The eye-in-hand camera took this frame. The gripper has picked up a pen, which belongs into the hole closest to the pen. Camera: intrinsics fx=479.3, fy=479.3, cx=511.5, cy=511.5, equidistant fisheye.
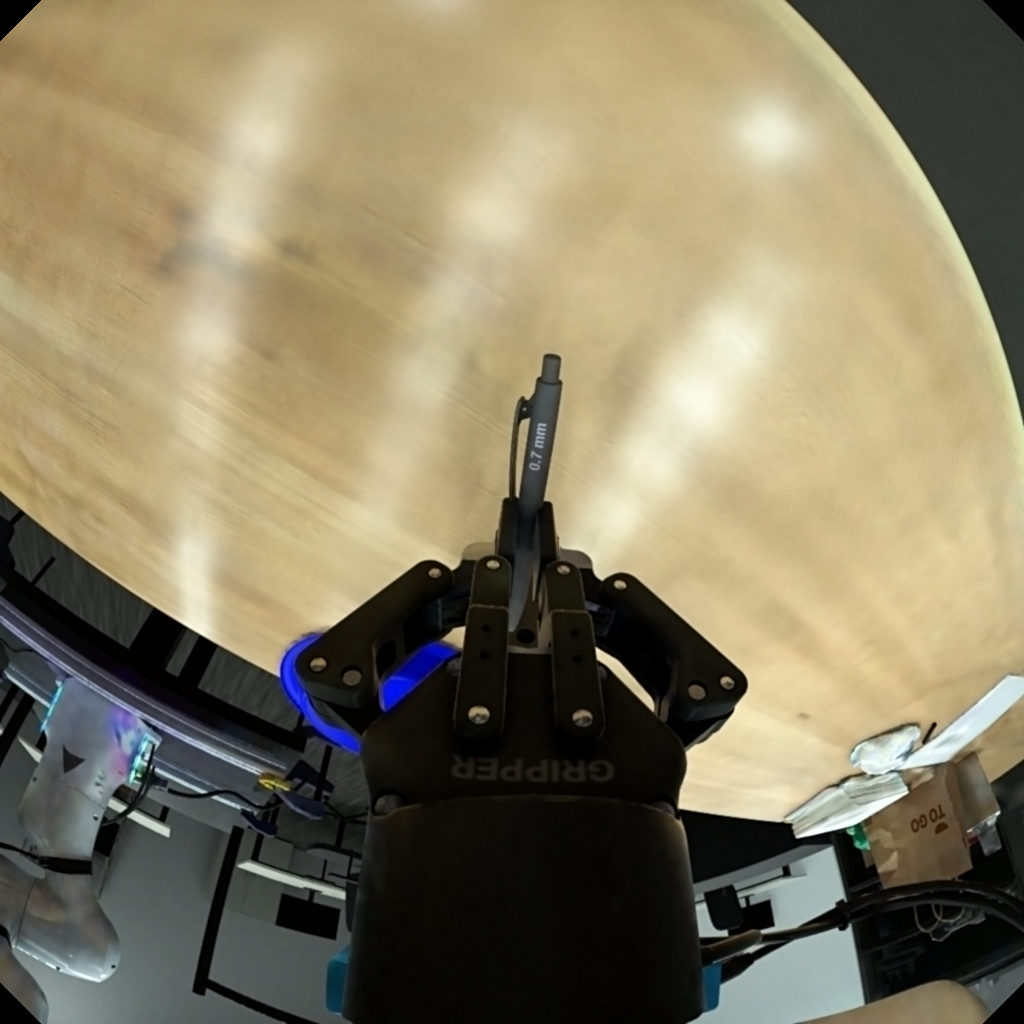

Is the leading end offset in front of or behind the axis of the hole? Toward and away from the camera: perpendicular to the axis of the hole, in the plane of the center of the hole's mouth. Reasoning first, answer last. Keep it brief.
Leading end at (510, 628), hole at (525, 636)
Gap along the axis ≈ 7.8 mm
Pushed straight in, it lands at (509, 638)
Its miss has a component of 4.8 px toward the viewer
Scale that way ≈ 1.5 px/mm
Offset = 4.8 / 1.5 = 3.2 mm
Answer: in front

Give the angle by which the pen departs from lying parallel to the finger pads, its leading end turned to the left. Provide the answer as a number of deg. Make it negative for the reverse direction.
1

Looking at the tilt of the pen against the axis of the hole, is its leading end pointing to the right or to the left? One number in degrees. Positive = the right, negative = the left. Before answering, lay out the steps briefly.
Leading end at (510, 628)
50 mm back along its center line: (521, 553)
If it were straight, that would be at (521, 554)
The difference has a component of 0.3 px to the right
At about 2.33 px/mm, that's 0.3 / 2.33 = 0.1 mm
Its tail end leans asin(0.1 / 50) = 0° that way
Answer: 0

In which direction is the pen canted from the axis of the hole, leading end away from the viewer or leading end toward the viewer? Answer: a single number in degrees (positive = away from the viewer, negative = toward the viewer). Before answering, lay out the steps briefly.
Leading end at (510, 628)
50 mm back along its center line: (521, 553)
If it were straight, that would be at (521, 554)
The difference has a component of 0.6 px away from the viewer
At about 1.53 px/mm, that's 0.6 / 1.53 = 0.4 mm
Its tail end leans asin(0.4 / 50) = 0° that way
Answer: 0

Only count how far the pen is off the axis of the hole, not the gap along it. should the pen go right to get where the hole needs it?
yes

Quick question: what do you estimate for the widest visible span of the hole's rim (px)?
19 px

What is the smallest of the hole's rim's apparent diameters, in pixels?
15 px

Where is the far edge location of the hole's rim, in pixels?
(526, 628)

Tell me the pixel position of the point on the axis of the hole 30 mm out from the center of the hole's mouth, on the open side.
(532, 596)

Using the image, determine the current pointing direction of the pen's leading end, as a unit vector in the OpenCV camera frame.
[-0.09, 0.81, 0.58]

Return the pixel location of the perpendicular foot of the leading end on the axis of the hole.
(527, 626)
